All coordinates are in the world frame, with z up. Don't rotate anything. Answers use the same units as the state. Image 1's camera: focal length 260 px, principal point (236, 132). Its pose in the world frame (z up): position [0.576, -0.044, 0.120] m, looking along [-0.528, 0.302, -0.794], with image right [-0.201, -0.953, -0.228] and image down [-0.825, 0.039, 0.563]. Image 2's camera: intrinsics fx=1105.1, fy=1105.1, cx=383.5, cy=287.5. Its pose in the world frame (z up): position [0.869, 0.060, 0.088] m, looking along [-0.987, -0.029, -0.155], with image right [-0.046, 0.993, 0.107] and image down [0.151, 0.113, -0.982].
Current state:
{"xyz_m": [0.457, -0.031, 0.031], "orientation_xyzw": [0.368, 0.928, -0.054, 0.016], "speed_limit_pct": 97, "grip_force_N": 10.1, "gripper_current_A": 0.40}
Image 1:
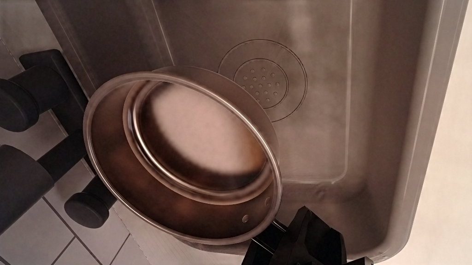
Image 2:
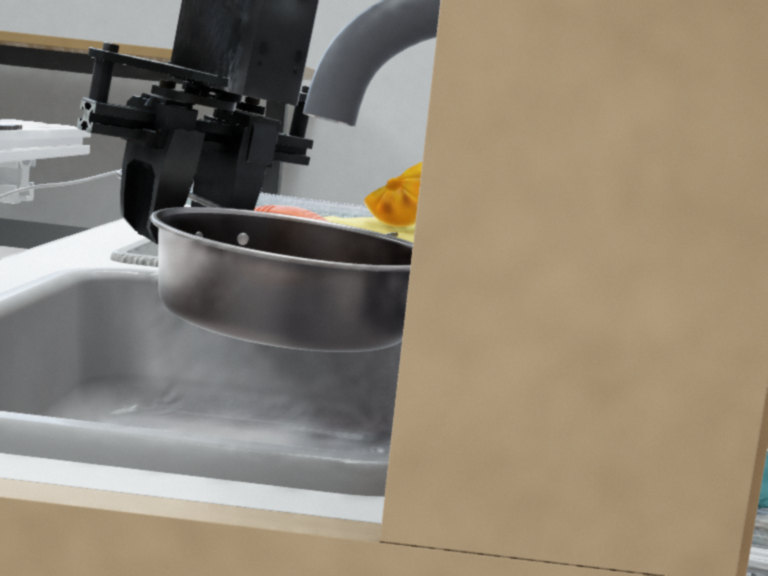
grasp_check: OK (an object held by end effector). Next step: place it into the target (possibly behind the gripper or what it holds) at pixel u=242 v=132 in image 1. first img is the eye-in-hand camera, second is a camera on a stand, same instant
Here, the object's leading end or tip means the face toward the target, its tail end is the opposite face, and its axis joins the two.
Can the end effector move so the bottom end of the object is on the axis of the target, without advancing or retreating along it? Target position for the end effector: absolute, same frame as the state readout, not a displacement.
[0.455, -0.053, 0.031]
